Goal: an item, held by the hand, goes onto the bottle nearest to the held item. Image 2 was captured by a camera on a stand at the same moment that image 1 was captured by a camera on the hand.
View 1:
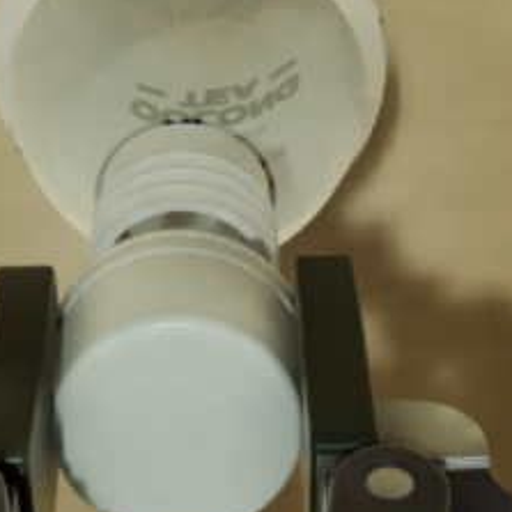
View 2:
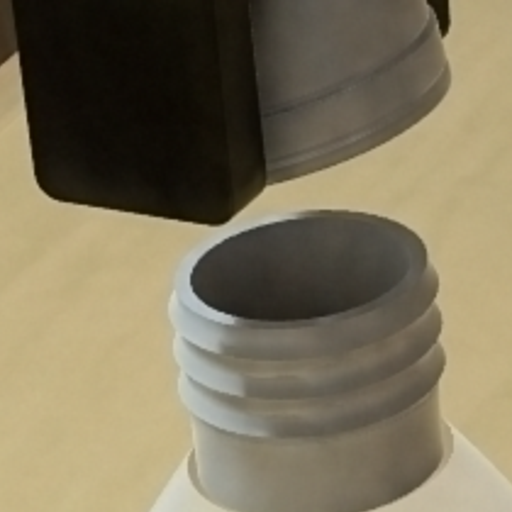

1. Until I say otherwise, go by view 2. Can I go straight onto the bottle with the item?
Not yet. Tilt the item's back end 9° right and 6° closer to the camera, pivoting on its leading end. Then push it straight on.
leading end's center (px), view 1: [180, 345]
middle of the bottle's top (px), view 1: [182, 277]
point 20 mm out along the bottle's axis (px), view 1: [180, 367]
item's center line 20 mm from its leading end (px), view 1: [177, 419]
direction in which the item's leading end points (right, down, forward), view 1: [-0.02, -0.39, 0.92]
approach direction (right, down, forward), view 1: [-0.02, -0.56, 0.83]
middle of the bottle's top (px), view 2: [300, 267]
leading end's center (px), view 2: [286, 125]
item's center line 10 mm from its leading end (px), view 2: [258, 27]
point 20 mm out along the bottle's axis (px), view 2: [280, 79]
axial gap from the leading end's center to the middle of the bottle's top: 15.2 mm
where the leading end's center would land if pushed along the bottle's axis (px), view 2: [300, 268]
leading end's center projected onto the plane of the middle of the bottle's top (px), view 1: [182, 278]
